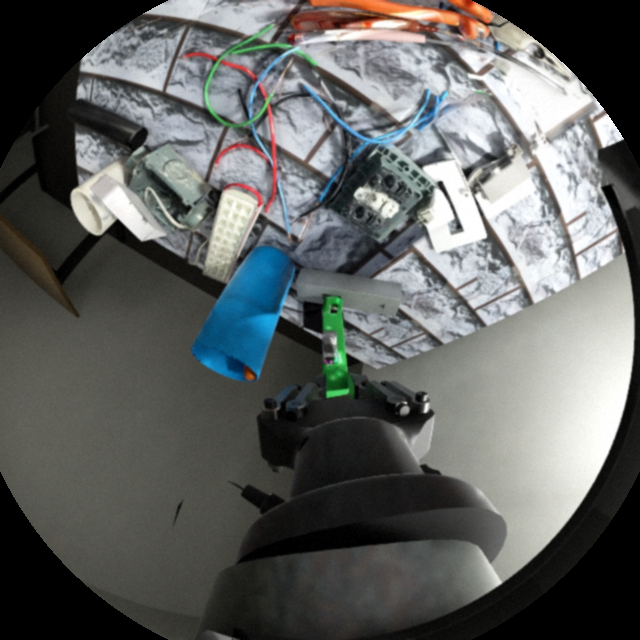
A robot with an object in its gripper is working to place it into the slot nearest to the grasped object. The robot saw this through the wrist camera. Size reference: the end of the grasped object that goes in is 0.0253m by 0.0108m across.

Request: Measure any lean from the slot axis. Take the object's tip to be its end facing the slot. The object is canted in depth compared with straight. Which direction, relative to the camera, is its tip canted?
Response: Away from the camera
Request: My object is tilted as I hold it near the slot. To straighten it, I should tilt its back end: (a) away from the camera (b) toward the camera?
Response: a
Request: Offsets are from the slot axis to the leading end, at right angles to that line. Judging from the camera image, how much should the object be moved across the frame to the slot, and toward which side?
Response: 2 mm toward the left
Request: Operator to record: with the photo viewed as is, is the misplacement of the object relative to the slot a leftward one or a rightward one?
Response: Rightward
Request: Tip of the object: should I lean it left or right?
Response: Right.
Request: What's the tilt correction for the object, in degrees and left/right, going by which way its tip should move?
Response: 8° right
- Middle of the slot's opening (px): (331, 297)
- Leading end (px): (332, 299)
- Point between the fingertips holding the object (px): (336, 376)
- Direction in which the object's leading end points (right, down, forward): [0.03, -0.64, 0.77]
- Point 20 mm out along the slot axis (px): (328, 308)
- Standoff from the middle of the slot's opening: 4 mm
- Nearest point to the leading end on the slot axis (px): (330, 300)
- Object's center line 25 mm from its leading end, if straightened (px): (328, 313)
